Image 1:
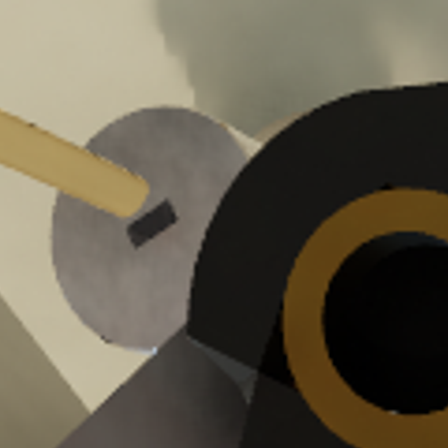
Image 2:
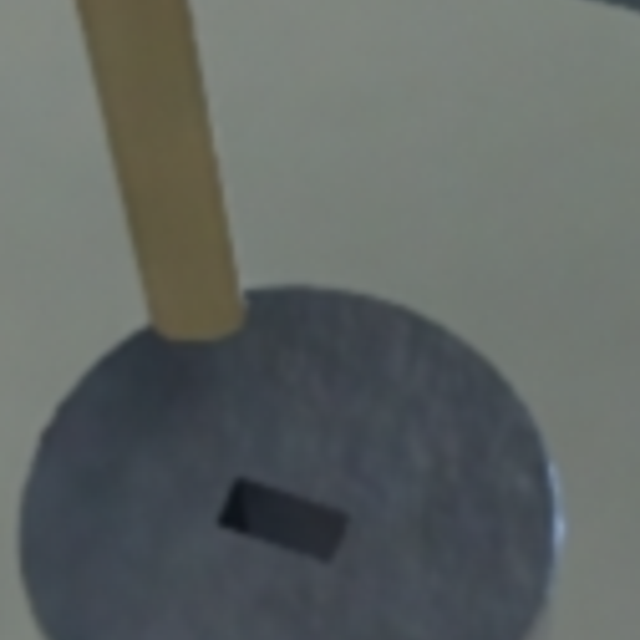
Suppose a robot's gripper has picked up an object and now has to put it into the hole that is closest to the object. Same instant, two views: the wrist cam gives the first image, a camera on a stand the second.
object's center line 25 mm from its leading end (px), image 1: (23, 147)
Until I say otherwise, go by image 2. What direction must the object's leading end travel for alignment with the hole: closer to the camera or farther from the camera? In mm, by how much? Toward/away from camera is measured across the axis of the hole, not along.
closer, 5.4 mm
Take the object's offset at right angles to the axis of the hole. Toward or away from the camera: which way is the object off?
Away from the camera
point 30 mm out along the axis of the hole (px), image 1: (12, 167)
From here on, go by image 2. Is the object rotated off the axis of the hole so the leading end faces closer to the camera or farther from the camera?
closer
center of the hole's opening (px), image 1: (151, 224)
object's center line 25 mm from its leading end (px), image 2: (147, 67)
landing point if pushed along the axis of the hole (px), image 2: (219, 439)
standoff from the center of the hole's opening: 13.7 mm
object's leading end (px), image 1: (139, 200)
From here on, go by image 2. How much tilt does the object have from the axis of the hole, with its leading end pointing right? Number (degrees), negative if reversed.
1
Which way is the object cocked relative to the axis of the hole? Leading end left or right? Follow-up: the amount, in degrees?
right, 1°
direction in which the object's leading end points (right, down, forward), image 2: [0.25, 0.42, 0.87]
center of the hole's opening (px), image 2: (283, 519)
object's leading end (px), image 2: (201, 330)
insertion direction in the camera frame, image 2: [0.23, 0.39, 0.89]
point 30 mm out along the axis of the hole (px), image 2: (252, 268)
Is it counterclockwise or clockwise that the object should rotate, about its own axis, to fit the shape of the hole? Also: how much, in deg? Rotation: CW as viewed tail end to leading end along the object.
clockwise, 25°
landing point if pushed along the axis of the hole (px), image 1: (196, 225)
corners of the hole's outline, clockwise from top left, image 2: (236, 476), (352, 515), (331, 564), (215, 524)
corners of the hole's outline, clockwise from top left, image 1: (124, 227), (168, 198), (178, 220), (134, 250)
